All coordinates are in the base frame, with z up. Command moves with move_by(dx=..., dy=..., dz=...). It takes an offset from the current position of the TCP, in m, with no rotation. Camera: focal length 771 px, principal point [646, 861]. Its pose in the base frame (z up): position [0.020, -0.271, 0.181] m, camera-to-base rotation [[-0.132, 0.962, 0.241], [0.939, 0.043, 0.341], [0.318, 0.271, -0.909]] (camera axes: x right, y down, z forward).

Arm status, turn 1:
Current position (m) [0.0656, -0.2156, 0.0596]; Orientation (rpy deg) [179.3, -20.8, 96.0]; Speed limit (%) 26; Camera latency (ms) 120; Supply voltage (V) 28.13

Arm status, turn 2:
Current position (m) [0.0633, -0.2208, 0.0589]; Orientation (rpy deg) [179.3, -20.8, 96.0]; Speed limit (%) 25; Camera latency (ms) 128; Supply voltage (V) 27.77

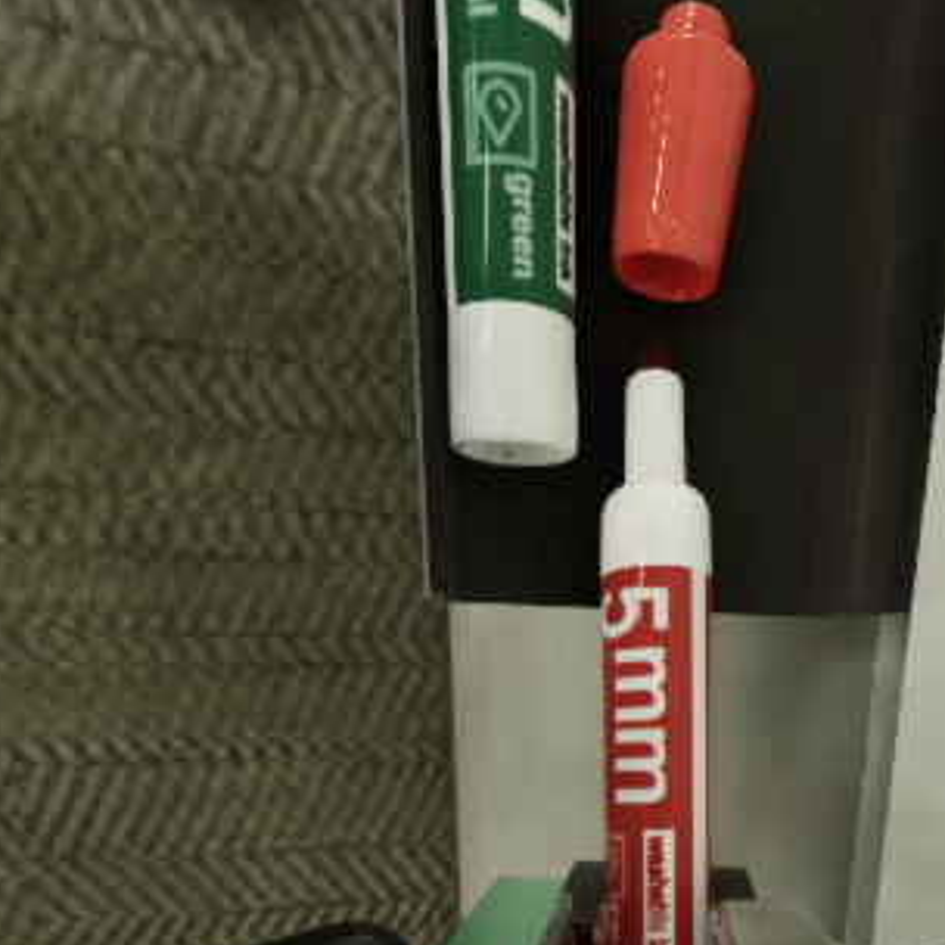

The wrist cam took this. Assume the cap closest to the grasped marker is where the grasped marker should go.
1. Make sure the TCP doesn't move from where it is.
move_by(dx=0.0000, dy=0.0000, dz=0.0000)
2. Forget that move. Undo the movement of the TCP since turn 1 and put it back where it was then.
move_by(dx=0.0023, dy=0.0052, dz=0.0007)
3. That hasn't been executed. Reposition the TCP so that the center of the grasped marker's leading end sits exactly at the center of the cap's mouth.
move_by(dx=-0.0075, dy=-0.0012, dz=0.0048)
